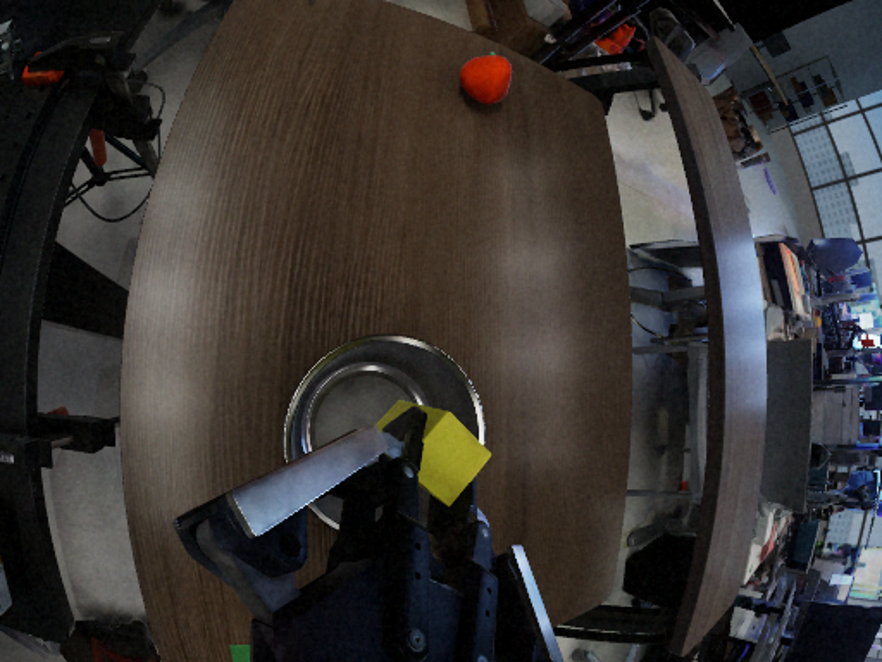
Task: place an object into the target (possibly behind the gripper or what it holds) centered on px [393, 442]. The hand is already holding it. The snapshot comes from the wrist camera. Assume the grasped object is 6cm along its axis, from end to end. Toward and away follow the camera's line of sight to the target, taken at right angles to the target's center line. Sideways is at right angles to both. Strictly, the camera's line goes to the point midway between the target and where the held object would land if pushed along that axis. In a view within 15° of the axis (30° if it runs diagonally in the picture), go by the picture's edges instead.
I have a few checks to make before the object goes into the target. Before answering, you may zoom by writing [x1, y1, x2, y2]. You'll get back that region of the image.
[250, 230, 650, 630]
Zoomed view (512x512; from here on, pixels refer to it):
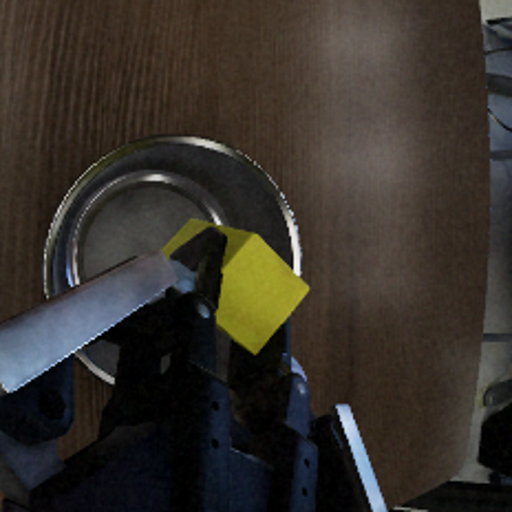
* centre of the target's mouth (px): (184, 272)
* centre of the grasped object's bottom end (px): (192, 264)
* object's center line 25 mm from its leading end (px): (215, 275)
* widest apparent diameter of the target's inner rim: 257 px
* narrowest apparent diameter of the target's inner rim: 245 px
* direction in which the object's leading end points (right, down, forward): [-0.44, 0.09, 0.89]
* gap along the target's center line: 1.8 mm
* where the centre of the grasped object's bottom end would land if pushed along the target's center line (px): (190, 264)
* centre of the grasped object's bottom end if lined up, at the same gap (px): (186, 273)

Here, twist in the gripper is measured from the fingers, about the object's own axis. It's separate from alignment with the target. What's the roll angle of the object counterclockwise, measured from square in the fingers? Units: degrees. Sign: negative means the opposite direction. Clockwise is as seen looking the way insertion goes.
-1

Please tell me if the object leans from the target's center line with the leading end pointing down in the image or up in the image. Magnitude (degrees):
1° up

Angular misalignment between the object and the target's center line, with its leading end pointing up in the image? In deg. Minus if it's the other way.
1
